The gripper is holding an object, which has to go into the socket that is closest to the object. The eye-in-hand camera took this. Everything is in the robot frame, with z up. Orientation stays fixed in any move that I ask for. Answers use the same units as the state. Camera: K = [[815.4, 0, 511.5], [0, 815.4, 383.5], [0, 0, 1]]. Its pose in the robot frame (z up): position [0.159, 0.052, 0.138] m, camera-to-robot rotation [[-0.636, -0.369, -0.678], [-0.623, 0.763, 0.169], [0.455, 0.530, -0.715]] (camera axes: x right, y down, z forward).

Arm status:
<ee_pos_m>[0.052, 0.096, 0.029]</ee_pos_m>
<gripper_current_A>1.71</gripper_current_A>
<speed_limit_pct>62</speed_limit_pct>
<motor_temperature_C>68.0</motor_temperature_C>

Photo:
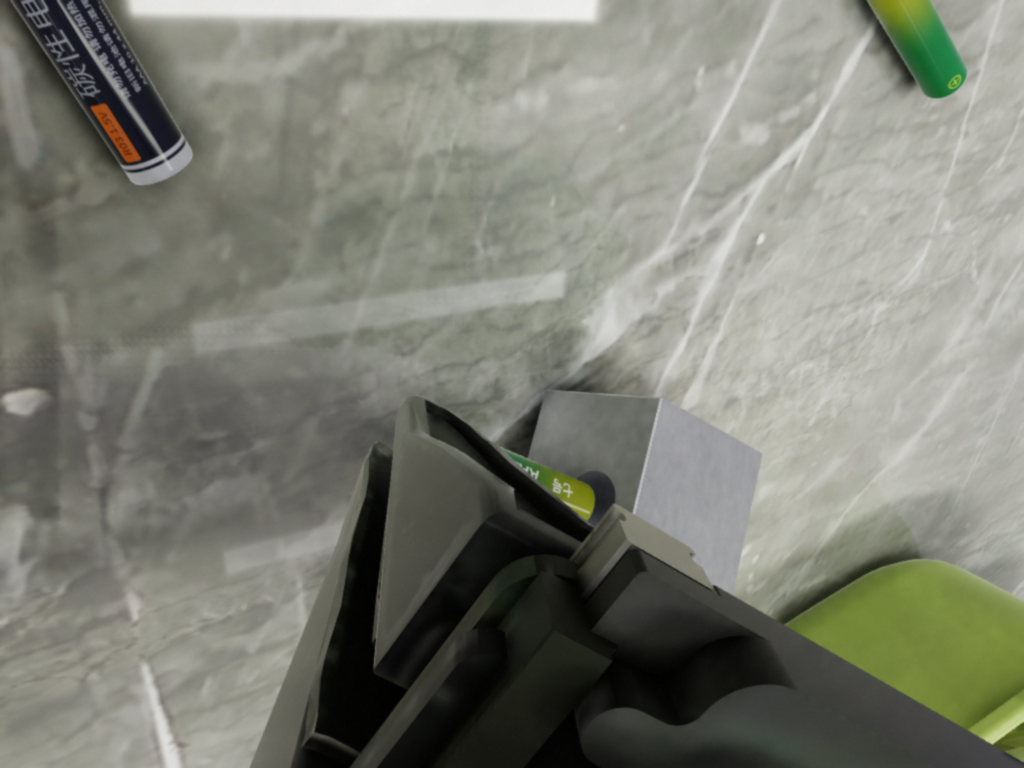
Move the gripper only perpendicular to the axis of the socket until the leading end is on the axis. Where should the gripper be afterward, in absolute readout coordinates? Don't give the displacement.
[0.052, 0.094, 0.028]

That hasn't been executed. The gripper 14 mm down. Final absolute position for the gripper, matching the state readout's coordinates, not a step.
[0.052, 0.096, 0.015]

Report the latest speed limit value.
62%
